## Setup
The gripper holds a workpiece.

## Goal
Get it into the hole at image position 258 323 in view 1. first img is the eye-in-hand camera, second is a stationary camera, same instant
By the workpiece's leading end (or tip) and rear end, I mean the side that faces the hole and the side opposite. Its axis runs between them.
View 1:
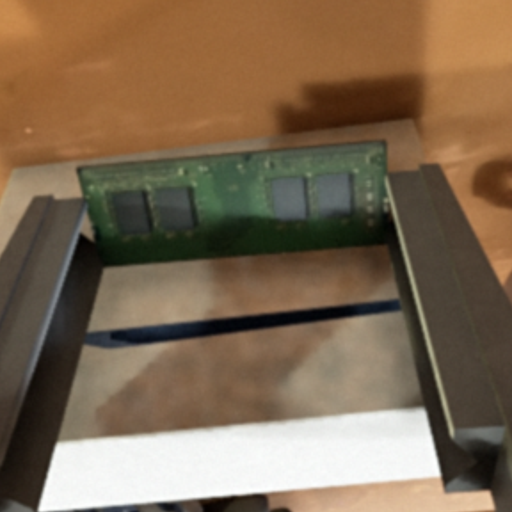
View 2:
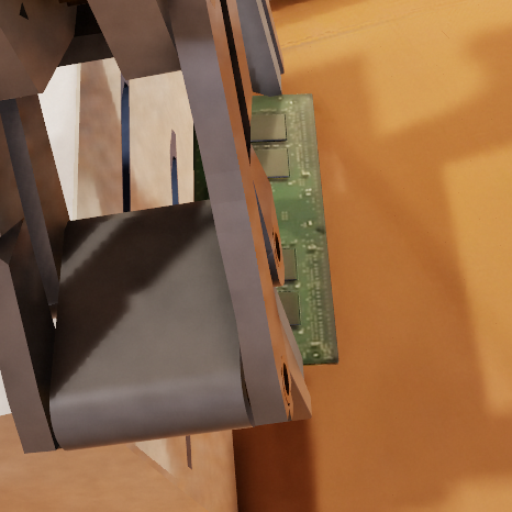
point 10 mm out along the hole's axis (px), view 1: (251, 301)
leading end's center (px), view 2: (193, 221)
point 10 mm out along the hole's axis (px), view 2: (171, 199)

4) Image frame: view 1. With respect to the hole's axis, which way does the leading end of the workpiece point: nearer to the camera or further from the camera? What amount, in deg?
16 degrees nearer

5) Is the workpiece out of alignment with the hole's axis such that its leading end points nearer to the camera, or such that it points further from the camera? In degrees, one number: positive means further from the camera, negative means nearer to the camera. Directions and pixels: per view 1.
-16
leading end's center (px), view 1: (244, 255)
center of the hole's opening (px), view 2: (126, 210)
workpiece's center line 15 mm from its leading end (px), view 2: (262, 218)
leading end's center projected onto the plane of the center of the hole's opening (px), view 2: (148, 233)
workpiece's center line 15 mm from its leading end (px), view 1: (236, 204)
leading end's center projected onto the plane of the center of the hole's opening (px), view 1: (251, 279)

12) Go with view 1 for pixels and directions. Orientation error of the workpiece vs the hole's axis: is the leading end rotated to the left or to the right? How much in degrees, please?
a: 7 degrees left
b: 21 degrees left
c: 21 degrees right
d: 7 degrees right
a

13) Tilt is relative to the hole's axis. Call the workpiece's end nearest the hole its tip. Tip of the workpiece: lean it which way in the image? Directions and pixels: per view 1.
Right

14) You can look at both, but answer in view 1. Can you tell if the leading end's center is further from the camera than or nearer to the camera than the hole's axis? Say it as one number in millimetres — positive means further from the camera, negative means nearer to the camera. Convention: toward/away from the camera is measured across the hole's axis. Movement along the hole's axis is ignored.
11.9

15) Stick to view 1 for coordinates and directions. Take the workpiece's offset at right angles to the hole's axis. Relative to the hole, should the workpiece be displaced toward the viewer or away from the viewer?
Toward the viewer
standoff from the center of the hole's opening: 10.6 mm
